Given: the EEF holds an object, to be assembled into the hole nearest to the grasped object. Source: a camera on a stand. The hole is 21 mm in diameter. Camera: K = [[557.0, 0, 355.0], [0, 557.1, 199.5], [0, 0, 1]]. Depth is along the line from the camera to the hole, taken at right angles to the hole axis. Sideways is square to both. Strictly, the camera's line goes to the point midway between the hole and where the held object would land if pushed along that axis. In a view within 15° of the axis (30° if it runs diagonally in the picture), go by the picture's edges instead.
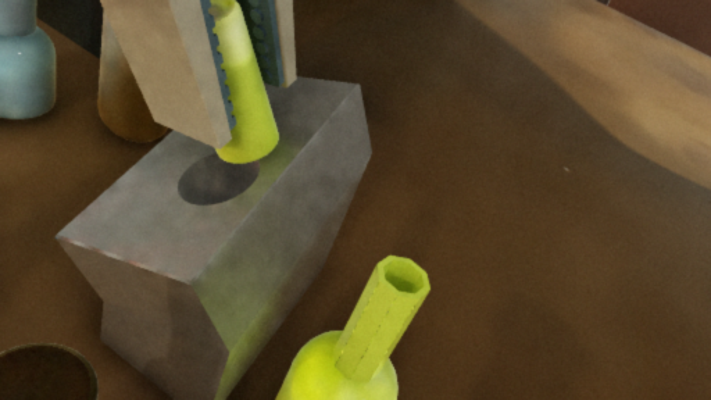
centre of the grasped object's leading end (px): x=248, y=144
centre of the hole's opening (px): x=218, y=176
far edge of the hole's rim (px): x=211, y=154
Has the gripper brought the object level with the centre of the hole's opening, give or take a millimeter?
yes
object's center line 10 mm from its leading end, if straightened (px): x=237, y=113
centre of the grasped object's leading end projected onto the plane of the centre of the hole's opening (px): x=249, y=146
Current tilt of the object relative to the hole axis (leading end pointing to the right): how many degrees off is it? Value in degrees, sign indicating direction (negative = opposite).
-0.1
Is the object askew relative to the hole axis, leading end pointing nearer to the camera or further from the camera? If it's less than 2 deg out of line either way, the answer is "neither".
neither
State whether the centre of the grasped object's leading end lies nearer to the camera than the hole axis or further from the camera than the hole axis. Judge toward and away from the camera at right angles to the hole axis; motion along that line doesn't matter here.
further
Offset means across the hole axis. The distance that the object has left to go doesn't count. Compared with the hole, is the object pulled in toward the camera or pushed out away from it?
Pushed out
